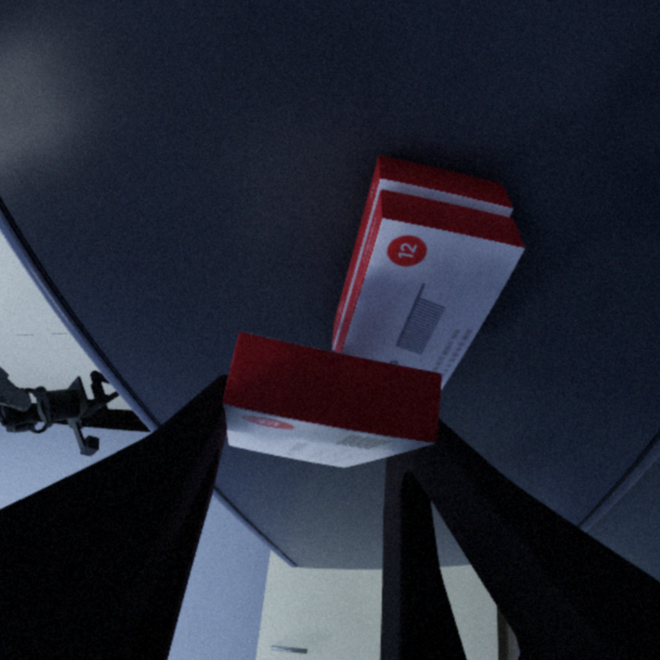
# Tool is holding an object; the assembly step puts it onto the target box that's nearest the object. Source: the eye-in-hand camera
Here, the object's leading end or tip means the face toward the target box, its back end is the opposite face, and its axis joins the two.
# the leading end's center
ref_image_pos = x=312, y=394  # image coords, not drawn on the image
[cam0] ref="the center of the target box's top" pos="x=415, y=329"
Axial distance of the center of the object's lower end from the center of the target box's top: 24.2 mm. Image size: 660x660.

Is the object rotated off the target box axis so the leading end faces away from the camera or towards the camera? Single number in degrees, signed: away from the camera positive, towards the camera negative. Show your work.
If it were straight, the object would be seen about 58° from end-on
It's seen about 76° from end-on
Its back end leans 76 - 58 = 18° away from the camera, so its leading end points towards the camera
So: -18

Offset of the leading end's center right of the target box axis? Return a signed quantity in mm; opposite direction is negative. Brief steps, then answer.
Leading end at x=312, y=394, target box at x=415, y=329
Gap along the axis ≈ 24.2 mm
Pushed straight on, it lands at x=320, y=319
Its miss has a component of 95.0 px left
Scale that way ≈ 3.67 px/mm
Offset = 95.0 / 3.67 = 25.9 mm
So: -25.9

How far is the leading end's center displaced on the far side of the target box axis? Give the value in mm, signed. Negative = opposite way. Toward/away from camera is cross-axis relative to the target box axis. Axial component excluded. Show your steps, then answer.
Leading end at x=312, y=394, target box at x=415, y=329
Gap along the axis ≈ 24.2 mm
Pushed straight on, it lands at x=320, y=319
Its miss has a component of 9.2 px towards the camera
Scale that way ≈ 2.44 px/mm
Offset = 9.2 / 2.44 = 3.8 mm
So: -3.8

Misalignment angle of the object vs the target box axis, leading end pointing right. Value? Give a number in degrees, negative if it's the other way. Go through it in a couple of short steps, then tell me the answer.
Leading end at x=312, y=394
10 mm back along its center line: x=305, y=435
If it were straight, that would be at x=308, y=431
The difference has a component of 4.6 px left
At about 4.36 px/mm, that's 4.6 / 4.36 = 1.1 mm
Its back end leans asin(1.1 / 10) = 6° that way, so its leading end points right
So: 6

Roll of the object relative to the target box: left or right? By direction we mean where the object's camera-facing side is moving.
right
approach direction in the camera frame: [0.08, -0.69, 0.72]
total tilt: 19°
